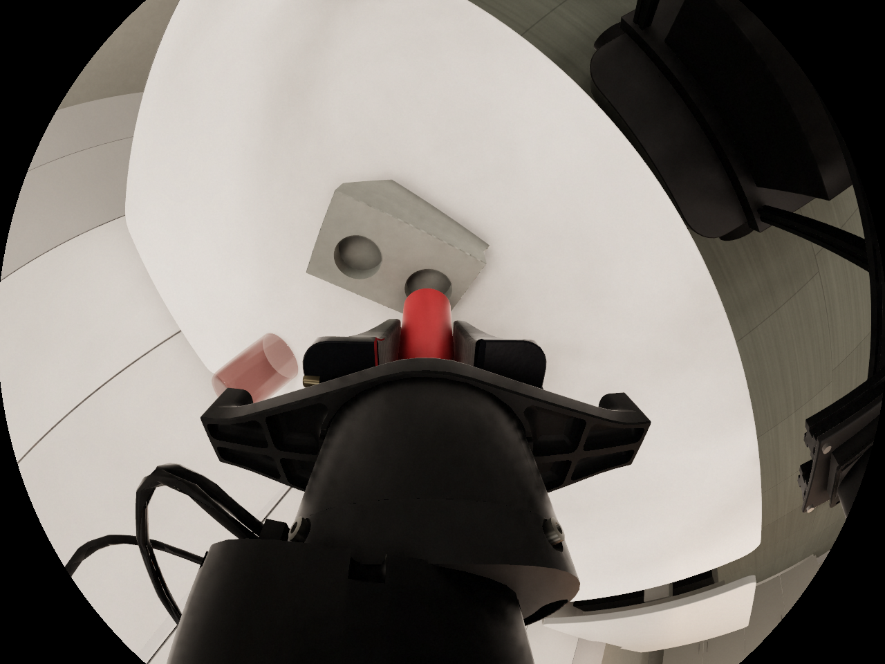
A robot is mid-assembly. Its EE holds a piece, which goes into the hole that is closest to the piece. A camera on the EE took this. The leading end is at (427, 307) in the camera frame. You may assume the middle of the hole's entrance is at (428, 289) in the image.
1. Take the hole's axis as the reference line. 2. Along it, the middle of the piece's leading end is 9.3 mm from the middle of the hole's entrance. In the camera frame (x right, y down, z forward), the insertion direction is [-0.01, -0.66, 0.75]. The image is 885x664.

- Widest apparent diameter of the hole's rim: 47 px
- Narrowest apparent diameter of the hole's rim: 39 px
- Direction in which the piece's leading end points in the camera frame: [-0.03, -0.66, 0.75]
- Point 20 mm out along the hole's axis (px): (427, 309)
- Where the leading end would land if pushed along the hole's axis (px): (427, 298)
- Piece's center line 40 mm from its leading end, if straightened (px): (425, 355)
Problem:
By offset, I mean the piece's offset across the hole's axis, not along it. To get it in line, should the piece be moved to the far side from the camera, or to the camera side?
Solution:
To the camera side, 6.6 mm.
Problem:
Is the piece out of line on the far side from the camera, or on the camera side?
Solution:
On the far side from the camera, 6.6 mm.
